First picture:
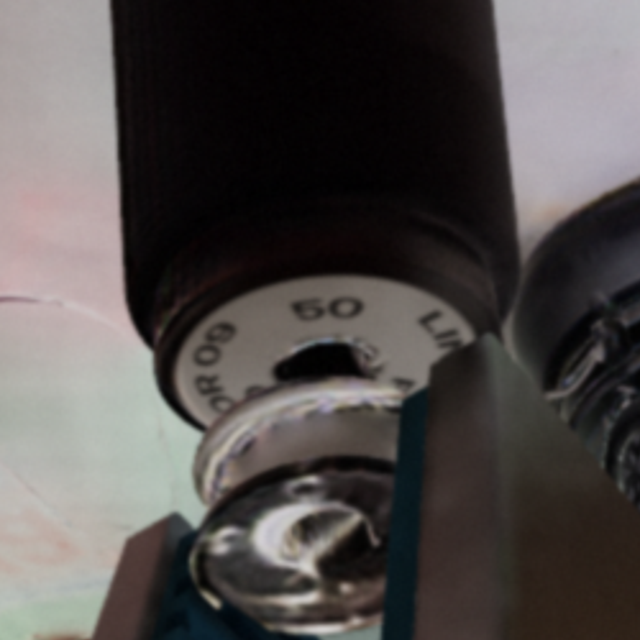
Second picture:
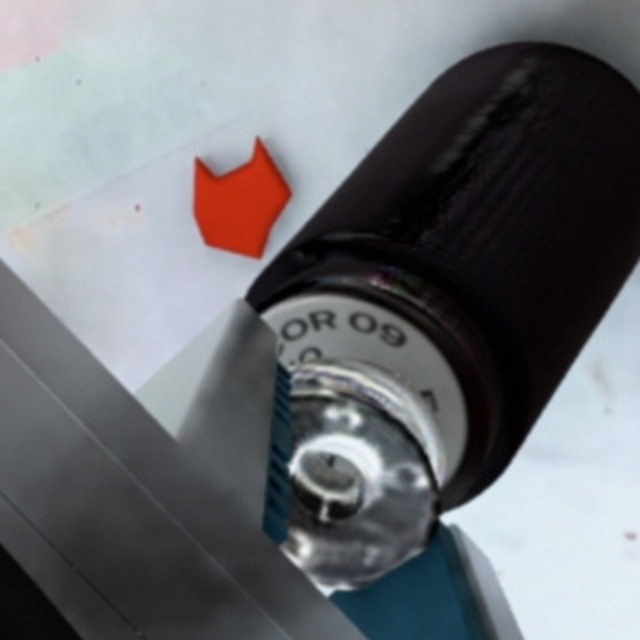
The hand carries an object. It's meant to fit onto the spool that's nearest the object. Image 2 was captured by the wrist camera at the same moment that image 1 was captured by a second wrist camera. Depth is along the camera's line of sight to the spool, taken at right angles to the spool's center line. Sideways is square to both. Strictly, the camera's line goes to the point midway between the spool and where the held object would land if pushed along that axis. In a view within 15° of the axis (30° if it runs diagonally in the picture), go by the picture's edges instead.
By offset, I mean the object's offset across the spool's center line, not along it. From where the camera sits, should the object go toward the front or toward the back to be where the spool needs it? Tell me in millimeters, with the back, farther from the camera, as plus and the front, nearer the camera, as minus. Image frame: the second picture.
+3 mm
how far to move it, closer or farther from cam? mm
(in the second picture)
farther, 3 mm
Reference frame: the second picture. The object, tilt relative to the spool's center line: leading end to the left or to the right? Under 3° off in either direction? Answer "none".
Left
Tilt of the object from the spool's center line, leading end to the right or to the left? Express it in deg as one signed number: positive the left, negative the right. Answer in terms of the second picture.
+8
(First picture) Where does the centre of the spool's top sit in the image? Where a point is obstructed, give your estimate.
(328, 367)
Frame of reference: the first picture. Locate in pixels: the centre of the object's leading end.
(318, 458)
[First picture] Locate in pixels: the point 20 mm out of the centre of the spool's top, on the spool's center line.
(342, 572)
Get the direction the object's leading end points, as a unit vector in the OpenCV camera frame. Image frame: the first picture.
[-0.07, -0.65, 0.76]
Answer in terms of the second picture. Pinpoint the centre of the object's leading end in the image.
(344, 445)
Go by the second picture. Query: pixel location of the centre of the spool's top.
(349, 411)
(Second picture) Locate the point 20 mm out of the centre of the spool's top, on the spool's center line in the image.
(284, 494)
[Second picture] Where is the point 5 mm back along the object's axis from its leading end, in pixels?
(335, 470)
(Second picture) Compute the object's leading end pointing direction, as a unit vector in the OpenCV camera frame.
[0.28, -0.38, 0.88]
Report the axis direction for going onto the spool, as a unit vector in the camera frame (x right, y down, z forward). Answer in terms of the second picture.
[0.41, -0.32, 0.85]
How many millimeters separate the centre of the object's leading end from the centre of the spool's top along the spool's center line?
11 mm
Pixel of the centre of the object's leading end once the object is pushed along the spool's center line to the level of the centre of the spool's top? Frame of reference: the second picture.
(377, 400)
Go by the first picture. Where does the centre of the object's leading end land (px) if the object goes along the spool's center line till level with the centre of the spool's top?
(311, 345)
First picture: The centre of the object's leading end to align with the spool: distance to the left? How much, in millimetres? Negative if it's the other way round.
-1
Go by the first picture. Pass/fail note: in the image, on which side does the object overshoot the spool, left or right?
Left
